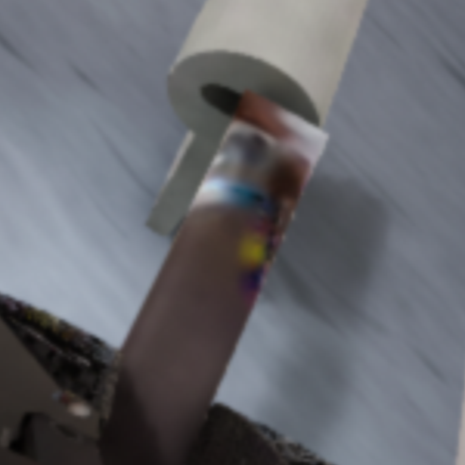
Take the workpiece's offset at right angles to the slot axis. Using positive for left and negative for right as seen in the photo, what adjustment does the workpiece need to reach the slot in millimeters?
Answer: +10 mm

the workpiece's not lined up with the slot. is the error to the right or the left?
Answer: to the right

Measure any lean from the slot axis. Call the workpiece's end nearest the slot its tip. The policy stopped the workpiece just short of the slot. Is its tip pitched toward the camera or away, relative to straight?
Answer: Its tip is pitched toward the camera.

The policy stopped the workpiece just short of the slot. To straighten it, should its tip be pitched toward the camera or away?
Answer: Its tip should be pitched away from the camera.

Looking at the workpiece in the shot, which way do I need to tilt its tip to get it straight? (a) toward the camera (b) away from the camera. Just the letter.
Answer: b

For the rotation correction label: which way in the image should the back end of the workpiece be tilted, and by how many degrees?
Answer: Right, 2.8°

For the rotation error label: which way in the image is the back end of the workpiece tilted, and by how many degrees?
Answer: Left, 2.8°

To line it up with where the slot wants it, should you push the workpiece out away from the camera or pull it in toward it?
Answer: Push out

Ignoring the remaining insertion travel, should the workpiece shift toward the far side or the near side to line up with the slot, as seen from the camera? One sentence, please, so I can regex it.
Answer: It should shift toward the far side.
